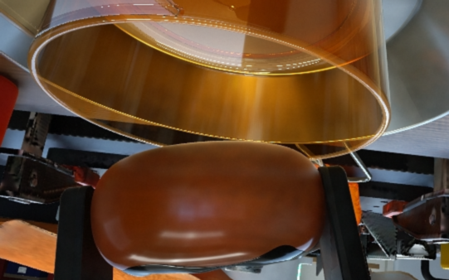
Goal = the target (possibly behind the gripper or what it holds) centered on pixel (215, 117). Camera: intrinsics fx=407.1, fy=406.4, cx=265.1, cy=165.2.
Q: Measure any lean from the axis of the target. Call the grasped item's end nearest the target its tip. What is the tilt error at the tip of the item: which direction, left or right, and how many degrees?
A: Left, 10°
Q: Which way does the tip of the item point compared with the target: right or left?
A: Left
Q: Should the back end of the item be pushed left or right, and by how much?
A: Left, 10°
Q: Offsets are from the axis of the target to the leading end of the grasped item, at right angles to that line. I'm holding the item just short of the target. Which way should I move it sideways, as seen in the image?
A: Left.
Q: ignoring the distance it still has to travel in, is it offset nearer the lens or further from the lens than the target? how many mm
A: further from the lens, 9 mm
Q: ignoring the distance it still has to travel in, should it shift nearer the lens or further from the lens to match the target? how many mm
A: nearer the lens, 9 mm
